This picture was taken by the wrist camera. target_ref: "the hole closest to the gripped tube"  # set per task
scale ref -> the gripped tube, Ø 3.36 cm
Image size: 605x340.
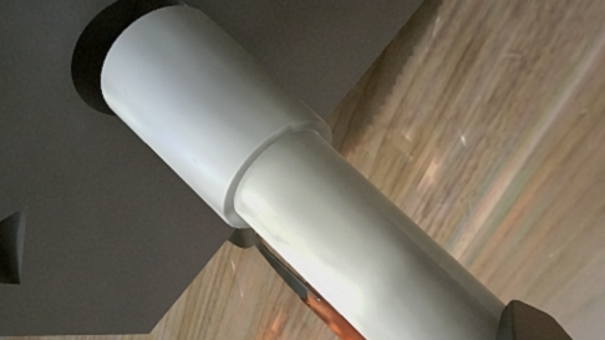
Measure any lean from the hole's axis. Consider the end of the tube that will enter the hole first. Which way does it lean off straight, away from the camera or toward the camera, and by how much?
Toward the camera, 3.5°

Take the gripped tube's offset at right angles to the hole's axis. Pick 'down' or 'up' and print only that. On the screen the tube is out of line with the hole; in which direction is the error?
up

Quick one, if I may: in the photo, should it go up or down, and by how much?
Down, 2.5 mm
